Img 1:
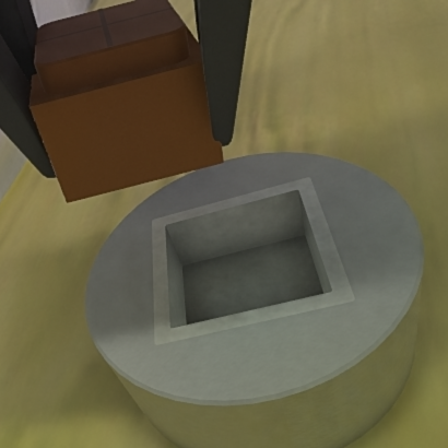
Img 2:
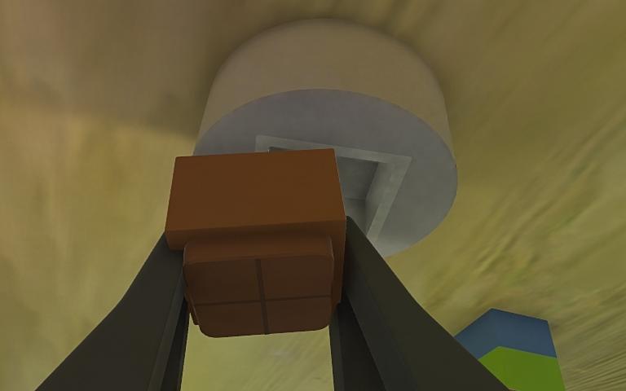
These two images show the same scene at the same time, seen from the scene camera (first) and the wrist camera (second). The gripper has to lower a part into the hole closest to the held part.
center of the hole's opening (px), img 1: [238, 254]
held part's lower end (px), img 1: [135, 147]
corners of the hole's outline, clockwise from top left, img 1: [165, 225], [298, 189], [332, 291], [170, 328]
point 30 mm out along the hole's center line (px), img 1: [204, 134]
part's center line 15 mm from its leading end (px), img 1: [117, 76]
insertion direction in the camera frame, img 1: [0.29, 0.61, 0.74]
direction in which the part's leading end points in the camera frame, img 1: [0.18, 0.70, 0.69]
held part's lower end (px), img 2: [261, 206]
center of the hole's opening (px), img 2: [322, 195]
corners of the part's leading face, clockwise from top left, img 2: [174, 156], [334, 148], [330, 246], [199, 255]
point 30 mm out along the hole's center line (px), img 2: [317, 291]
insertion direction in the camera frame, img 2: [0.05, -0.76, 0.64]
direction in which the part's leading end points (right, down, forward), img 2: [-0.08, -0.72, 0.69]
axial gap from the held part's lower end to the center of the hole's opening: 2.10 cm
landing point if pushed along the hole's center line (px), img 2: [270, 140]
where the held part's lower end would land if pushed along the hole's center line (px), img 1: [165, 219]
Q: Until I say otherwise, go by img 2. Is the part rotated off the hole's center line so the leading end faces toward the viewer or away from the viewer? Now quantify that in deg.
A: 5° away
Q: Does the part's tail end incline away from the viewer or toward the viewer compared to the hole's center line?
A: toward
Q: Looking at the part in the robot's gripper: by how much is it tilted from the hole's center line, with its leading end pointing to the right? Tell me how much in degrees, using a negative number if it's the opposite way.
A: -7
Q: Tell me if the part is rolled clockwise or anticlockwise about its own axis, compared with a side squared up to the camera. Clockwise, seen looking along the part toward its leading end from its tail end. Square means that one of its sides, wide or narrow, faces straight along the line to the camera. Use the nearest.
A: anticlockwise
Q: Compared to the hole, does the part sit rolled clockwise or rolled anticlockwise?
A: anticlockwise
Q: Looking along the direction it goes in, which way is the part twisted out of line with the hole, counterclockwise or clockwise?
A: It's twisted 9° counterclockwise out of line.
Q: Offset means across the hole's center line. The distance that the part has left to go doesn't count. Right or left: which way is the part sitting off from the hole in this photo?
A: left
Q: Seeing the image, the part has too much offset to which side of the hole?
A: The left
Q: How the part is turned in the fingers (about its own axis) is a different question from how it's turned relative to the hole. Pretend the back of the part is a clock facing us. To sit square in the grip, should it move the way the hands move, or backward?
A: It should move the way the hands move, 9°.
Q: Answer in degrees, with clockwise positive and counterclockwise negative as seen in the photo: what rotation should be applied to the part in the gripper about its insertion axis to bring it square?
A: +9°
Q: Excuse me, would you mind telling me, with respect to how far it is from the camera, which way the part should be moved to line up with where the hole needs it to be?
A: Farther from the camera
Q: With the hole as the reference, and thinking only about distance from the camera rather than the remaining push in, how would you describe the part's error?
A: Closer to the camera than the target
